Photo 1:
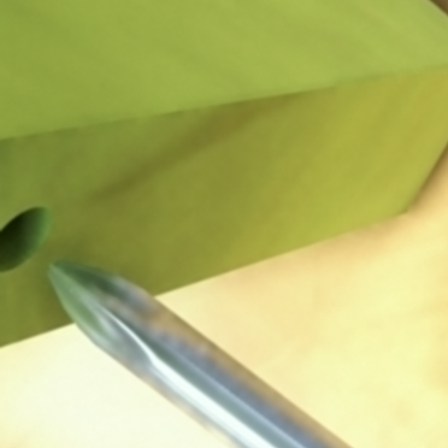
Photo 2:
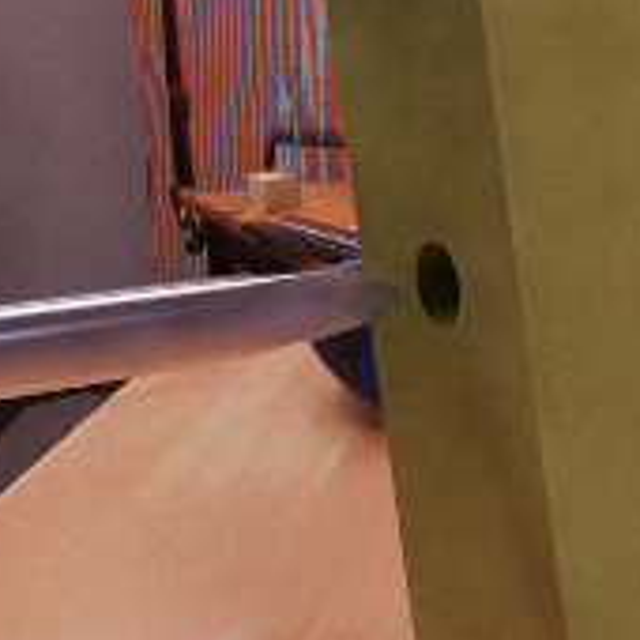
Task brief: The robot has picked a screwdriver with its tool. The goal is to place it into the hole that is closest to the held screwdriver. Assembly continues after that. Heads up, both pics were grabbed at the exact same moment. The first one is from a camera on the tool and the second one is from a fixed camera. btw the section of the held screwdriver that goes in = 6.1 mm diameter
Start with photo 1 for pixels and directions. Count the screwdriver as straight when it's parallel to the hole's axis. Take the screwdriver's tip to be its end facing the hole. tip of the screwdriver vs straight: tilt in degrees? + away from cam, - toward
+3°
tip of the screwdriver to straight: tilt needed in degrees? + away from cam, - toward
-3°
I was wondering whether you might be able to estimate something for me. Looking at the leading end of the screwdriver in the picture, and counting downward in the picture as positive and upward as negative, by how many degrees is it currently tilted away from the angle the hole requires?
+2°
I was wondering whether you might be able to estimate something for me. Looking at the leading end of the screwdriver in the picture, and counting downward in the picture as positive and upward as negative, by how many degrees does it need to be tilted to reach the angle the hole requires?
-2°
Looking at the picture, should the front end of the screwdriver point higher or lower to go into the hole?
higher
